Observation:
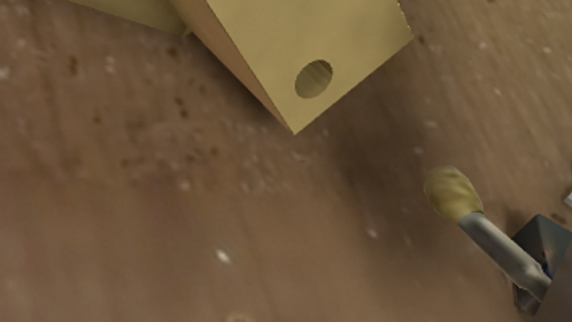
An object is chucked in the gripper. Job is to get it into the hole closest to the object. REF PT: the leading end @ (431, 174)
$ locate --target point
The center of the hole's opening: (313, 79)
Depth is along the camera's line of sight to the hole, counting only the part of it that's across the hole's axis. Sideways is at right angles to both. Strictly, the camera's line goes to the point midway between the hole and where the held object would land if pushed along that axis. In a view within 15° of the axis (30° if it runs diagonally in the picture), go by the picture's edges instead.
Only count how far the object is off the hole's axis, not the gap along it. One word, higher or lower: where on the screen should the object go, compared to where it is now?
lower
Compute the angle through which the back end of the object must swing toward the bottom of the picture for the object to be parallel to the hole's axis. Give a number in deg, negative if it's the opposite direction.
-0.2
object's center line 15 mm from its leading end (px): (503, 242)
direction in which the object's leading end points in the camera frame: [-0.56, -0.55, 0.62]
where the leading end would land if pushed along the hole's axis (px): (319, 70)
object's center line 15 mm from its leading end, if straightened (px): (504, 242)
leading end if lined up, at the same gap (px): (425, 184)
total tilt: 0.3°
